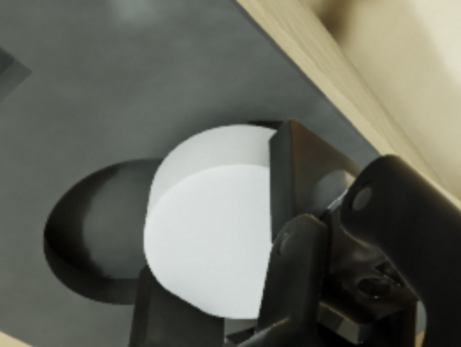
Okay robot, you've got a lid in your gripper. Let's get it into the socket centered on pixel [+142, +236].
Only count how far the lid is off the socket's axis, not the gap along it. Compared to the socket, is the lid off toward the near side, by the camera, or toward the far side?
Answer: Toward the near side, 7.0 mm.
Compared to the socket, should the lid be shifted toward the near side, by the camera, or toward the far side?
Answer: Toward the far side, 7.0 mm.
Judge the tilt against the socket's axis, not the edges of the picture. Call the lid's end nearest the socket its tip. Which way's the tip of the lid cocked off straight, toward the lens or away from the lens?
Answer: Away
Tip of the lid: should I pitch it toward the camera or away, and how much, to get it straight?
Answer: Toward, 8°
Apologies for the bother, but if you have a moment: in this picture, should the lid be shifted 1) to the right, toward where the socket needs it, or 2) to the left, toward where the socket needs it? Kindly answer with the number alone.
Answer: 2
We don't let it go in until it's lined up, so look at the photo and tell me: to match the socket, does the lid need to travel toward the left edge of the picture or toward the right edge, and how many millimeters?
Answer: Toward the left edge, 25.6 mm
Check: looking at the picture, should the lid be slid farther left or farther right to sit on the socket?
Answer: Farther left
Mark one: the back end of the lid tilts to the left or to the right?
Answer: left
